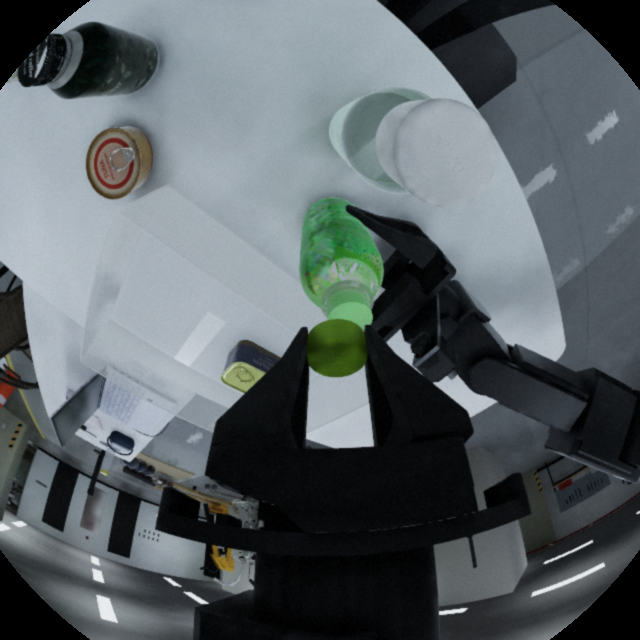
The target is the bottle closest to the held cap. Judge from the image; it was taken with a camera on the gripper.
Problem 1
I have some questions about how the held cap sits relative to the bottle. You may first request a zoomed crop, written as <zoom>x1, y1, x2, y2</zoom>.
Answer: <zoom>260, 270, 400, 410</zoom>
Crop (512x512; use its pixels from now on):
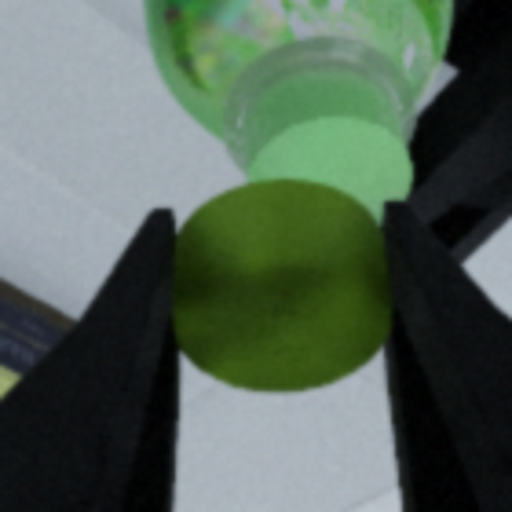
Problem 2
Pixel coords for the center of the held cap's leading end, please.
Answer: [279, 258]
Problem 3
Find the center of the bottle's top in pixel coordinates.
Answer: [330, 183]
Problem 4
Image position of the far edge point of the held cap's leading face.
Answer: [289, 324]
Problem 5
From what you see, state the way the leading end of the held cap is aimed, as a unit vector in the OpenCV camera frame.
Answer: [-0.01, -0.67, 0.74]
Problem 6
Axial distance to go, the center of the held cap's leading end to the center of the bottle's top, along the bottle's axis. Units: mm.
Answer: 15.4 mm
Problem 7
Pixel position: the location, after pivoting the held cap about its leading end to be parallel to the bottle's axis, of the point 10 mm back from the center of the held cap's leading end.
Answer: [284, 310]
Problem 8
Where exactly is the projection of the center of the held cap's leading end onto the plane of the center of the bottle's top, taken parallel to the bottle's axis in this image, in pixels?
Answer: [272, 186]
